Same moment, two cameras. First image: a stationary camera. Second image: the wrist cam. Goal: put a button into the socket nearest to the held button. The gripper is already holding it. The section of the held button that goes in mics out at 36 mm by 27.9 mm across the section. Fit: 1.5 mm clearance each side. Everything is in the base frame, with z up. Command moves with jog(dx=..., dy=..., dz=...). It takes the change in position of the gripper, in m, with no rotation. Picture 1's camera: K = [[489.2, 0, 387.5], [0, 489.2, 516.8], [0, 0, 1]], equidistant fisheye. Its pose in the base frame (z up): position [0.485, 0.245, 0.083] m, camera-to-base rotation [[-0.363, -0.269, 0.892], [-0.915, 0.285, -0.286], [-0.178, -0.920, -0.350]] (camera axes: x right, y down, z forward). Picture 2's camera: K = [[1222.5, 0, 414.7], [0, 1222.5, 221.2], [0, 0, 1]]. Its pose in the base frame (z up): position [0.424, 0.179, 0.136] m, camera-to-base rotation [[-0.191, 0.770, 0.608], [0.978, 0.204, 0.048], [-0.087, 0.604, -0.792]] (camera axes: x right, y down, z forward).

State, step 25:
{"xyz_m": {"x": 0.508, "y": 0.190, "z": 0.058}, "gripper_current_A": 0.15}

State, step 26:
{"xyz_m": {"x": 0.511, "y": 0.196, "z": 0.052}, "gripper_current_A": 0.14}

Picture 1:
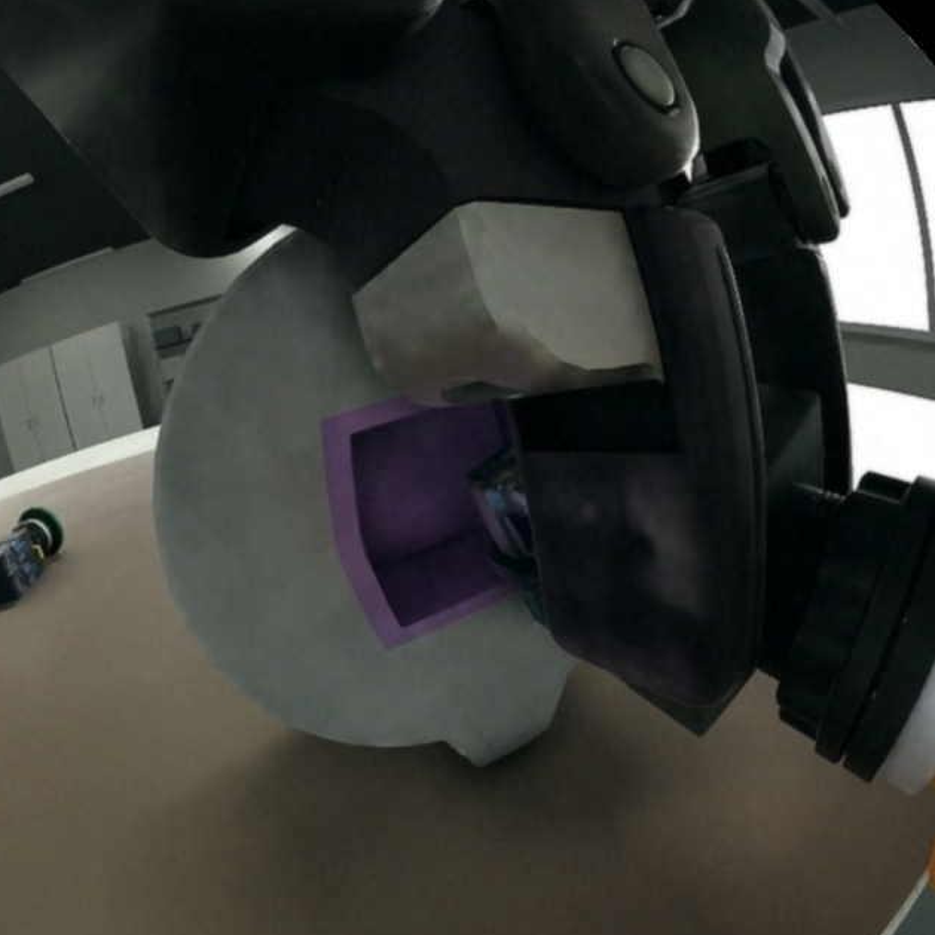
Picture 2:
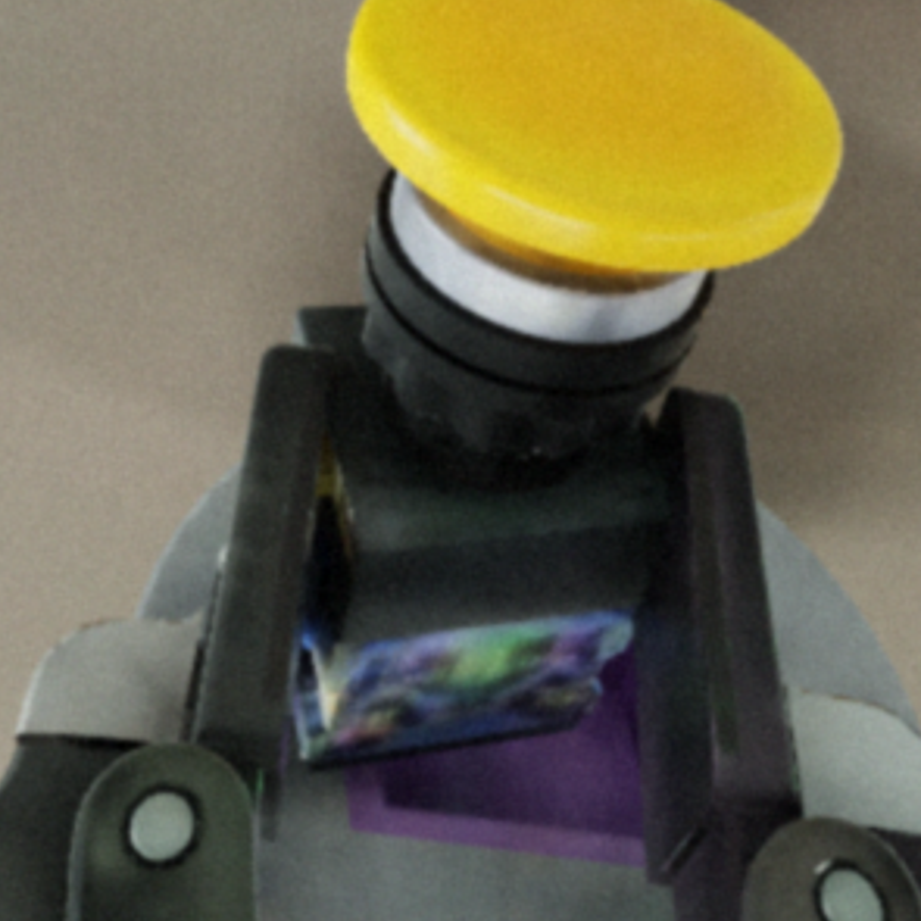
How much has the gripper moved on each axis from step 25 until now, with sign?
{"x": 0.003, "y": 0.006, "z": -0.006}
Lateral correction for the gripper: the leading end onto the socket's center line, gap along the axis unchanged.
jog(dx=0.000, dy=0.015, dz=0.003)
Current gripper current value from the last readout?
0.14 A
